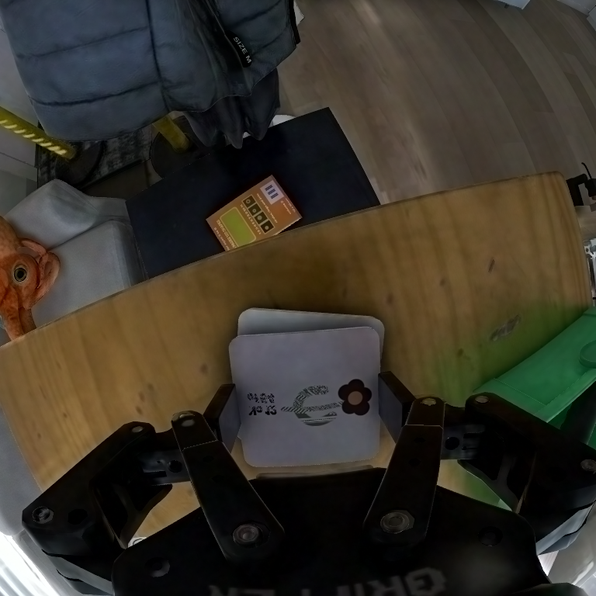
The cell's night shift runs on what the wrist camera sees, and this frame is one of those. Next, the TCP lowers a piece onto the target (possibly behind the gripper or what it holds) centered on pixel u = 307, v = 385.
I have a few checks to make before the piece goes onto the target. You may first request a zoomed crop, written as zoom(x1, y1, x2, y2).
zoom(210, 210, 500, 500)
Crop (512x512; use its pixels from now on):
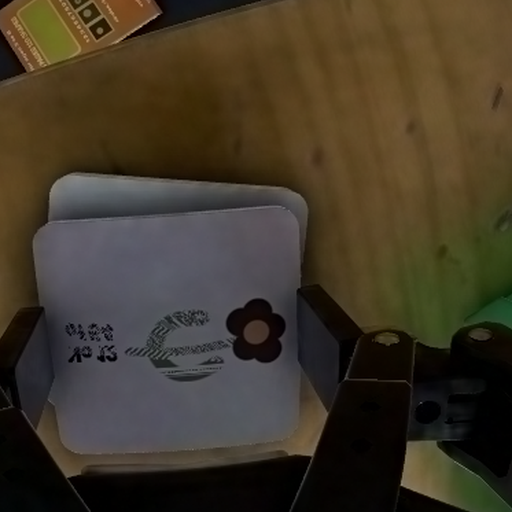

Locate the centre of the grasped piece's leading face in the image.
(173, 339)

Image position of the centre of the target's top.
(172, 310)

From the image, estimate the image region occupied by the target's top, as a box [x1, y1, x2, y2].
[42, 170, 314, 424]

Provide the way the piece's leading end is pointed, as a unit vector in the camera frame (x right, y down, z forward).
[0.01, -0.05, 1.00]

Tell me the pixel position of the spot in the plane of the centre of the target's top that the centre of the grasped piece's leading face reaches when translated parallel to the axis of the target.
(172, 335)

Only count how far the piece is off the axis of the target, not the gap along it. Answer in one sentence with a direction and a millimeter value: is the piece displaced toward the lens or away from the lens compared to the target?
It is displaced 8 mm away from the lens.

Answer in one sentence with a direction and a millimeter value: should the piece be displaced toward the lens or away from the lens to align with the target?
It should be displaced 8 mm toward the lens.

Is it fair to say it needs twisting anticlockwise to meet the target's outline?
No

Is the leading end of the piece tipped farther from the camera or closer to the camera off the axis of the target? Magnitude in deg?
0 deg
